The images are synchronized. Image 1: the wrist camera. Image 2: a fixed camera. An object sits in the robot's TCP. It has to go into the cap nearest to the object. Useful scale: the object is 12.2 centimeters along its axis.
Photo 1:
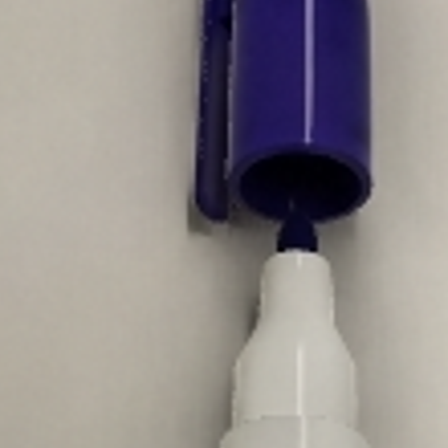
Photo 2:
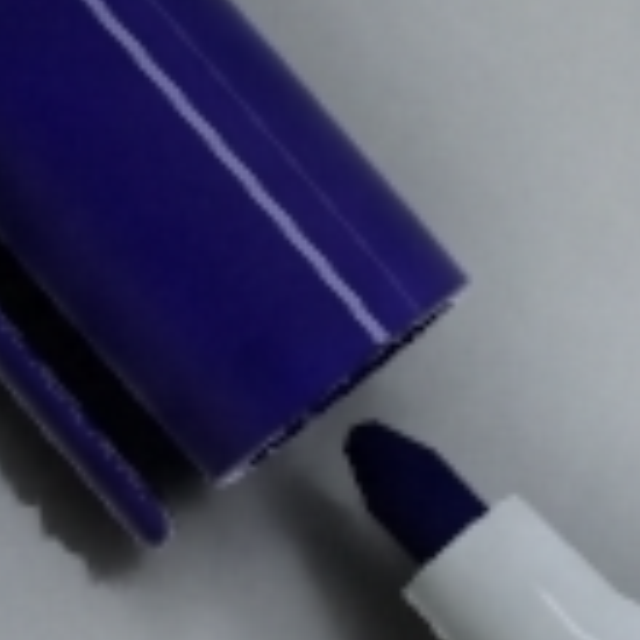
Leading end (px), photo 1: [298, 210]
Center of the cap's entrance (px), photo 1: [300, 188]
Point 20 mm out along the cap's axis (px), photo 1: [298, 360]
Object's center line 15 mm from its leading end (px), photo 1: [296, 331]
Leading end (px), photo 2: [351, 426]
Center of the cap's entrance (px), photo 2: [347, 386]
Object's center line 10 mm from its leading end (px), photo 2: [495, 582]
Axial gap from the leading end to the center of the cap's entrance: 2 mm
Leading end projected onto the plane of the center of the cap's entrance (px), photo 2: [330, 401]
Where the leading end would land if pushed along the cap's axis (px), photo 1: [298, 198]
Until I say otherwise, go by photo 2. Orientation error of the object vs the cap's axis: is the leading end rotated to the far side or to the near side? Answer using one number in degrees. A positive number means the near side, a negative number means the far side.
-5
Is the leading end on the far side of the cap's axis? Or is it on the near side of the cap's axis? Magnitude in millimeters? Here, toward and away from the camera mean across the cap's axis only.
2 mm to the far side
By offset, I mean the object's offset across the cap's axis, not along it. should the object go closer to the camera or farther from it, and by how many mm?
closer to the camera, 2 mm
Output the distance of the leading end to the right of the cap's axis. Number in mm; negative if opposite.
-1
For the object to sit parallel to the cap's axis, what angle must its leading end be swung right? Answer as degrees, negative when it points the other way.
2
